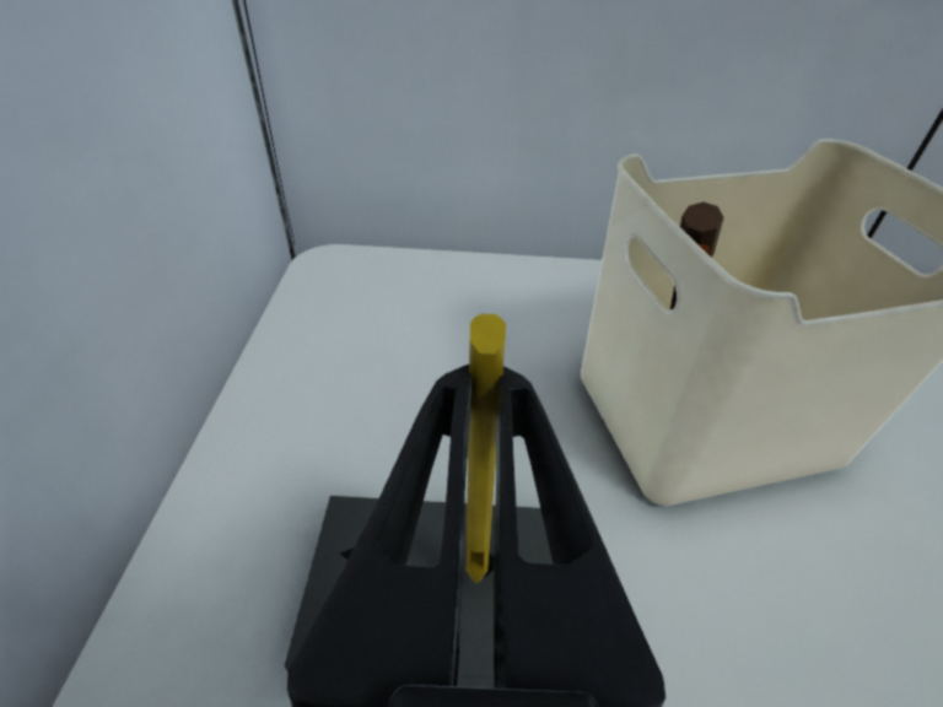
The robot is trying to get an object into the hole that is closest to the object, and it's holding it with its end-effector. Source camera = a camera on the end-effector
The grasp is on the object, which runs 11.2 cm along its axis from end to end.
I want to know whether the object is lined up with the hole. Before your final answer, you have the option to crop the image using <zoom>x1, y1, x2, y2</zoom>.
<zoom>400, 510, 570, 680</zoom>
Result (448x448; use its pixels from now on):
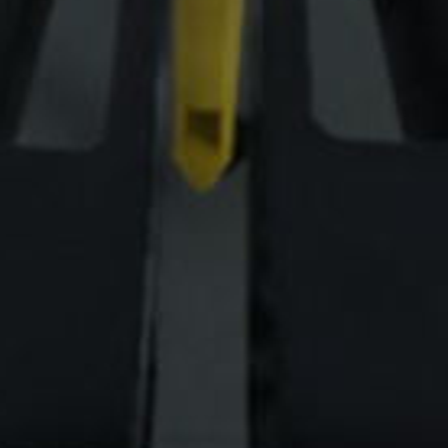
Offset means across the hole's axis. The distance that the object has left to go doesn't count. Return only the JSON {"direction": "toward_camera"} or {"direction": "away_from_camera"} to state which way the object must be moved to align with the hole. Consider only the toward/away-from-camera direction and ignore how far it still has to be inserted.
{"direction": "away_from_camera"}
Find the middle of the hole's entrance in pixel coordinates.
[211, 136]
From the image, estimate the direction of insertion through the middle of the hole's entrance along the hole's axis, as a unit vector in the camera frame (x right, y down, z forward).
[-0.03, 0.73, 0.68]
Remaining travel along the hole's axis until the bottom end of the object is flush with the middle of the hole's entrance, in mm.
7.9 mm
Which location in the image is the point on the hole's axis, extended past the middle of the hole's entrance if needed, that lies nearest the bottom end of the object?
[213, 107]
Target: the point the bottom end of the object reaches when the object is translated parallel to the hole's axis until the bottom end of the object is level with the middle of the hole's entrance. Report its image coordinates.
[198, 209]
